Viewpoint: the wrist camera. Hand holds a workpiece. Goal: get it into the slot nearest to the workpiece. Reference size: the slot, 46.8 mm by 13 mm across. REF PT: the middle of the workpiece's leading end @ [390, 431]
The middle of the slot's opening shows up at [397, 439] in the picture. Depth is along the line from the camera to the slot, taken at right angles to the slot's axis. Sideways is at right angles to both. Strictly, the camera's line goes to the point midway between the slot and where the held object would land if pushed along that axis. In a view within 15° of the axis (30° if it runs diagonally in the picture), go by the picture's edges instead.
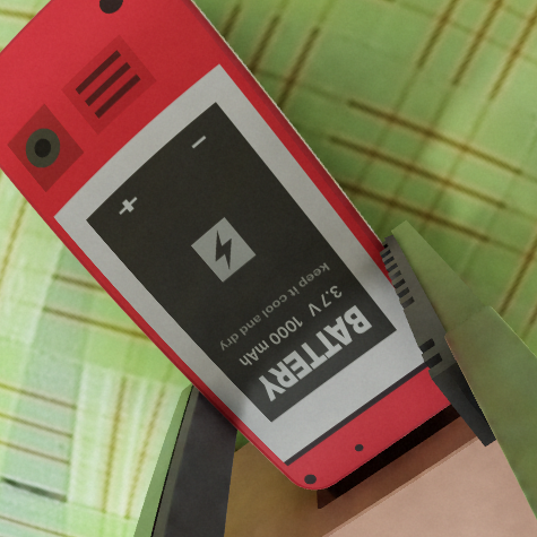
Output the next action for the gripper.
It's lined up and straight, so push it straight in.

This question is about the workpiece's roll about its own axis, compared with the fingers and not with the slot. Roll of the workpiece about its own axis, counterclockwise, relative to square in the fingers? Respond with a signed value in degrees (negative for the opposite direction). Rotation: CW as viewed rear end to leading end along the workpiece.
+1.7
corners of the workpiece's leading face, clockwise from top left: [318, 465], [459, 367], [473, 391], [320, 496]
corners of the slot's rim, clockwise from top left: [316, 477], [477, 368], [493, 394], [317, 511]
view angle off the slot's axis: 60.0°

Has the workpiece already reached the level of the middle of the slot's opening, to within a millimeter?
no
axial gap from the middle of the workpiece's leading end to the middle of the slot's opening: 3 mm
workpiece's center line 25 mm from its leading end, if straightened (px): [319, 349]
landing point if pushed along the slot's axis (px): [398, 439]
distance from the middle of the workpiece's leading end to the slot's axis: 0 mm
